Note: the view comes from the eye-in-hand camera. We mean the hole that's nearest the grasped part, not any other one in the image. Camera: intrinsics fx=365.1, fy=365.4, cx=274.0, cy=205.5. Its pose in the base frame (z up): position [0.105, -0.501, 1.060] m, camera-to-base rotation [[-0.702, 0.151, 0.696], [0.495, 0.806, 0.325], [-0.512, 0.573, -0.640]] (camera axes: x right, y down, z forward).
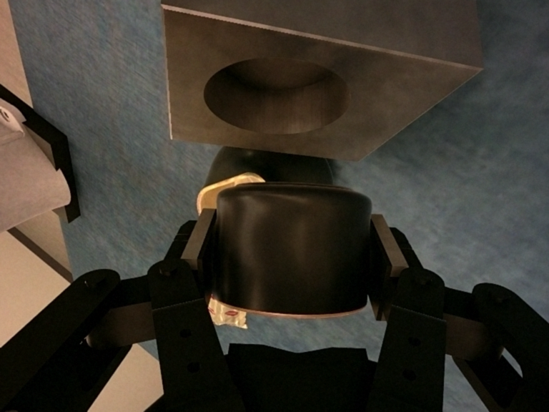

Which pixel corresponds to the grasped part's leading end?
(294, 188)
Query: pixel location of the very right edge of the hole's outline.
(349, 104)
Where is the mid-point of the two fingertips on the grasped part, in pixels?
(290, 235)
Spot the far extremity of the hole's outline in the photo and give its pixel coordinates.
(277, 134)
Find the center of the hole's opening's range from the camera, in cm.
15.2 cm
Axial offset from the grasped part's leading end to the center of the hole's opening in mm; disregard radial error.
35 mm
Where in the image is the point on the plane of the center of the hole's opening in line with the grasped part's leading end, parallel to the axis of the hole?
(295, 102)
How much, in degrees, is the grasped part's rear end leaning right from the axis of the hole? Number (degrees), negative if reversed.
-1
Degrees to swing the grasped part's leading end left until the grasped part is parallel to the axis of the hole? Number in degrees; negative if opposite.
+1
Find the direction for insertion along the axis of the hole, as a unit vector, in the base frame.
[0.00, -0.69, -0.72]
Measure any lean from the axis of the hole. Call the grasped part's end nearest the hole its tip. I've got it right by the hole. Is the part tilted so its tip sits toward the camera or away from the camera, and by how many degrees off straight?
Tip toward the camera, 12°
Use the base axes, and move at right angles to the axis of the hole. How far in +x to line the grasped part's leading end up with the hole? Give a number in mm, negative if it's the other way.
+6
